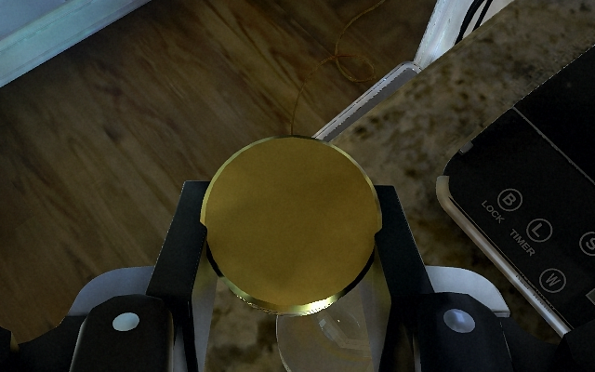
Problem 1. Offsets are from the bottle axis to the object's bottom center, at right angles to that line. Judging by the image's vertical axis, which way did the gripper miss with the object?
Up
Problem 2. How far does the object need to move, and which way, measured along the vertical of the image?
7 mm toward the bottom
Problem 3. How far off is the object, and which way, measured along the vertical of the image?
7 mm toward the top
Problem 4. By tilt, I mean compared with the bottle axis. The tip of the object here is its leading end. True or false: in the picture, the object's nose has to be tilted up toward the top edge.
False
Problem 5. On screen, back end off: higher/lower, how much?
Lower, 5°
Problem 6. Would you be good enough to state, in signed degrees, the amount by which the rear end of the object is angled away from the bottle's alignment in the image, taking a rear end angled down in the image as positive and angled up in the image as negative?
+5°
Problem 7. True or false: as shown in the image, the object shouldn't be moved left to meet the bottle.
True
